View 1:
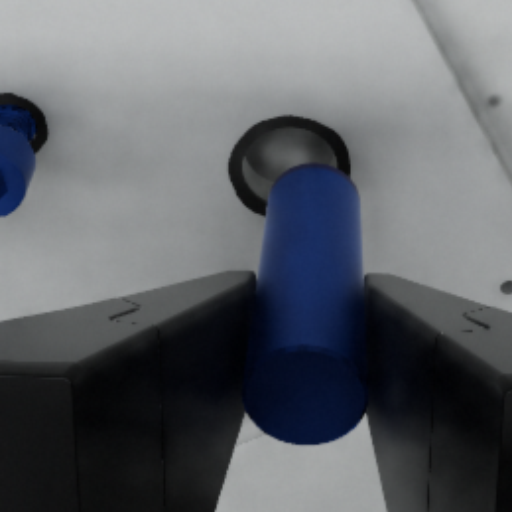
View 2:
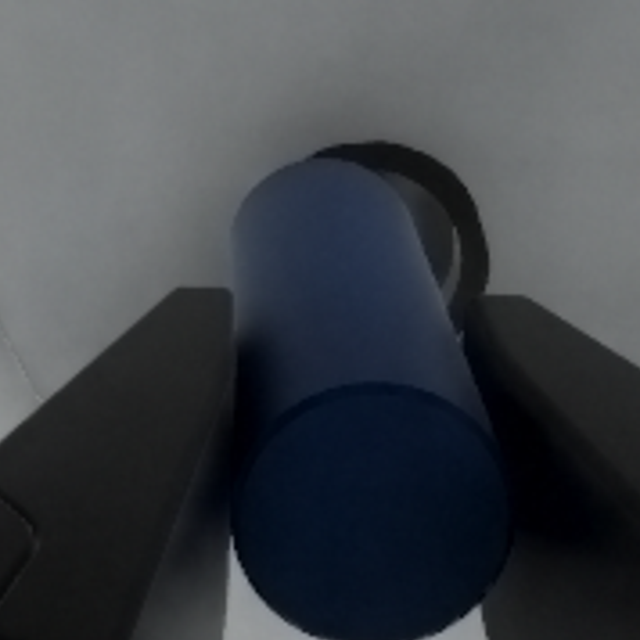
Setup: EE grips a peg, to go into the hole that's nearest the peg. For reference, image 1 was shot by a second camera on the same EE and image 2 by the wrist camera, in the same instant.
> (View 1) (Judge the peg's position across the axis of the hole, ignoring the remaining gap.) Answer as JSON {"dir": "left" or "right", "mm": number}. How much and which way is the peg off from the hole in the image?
{"dir": "right", "mm": 4.1}

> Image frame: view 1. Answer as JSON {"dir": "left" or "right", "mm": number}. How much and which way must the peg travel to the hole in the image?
{"dir": "left", "mm": 4.1}

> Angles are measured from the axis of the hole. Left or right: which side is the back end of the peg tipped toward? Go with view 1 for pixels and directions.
Left

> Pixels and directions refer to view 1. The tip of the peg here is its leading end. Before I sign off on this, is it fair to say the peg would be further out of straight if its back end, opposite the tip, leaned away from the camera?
No

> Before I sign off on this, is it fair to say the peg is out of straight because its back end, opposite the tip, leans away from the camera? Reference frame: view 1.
No

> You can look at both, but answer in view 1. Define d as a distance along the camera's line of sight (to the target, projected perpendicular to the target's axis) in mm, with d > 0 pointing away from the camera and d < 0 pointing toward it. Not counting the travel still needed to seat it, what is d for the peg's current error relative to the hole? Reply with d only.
2.9

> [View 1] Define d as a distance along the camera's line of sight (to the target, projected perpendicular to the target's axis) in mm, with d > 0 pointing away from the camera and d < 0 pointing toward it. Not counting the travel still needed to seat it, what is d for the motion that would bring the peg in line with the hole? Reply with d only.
-2.9

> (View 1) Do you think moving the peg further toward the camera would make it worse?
No
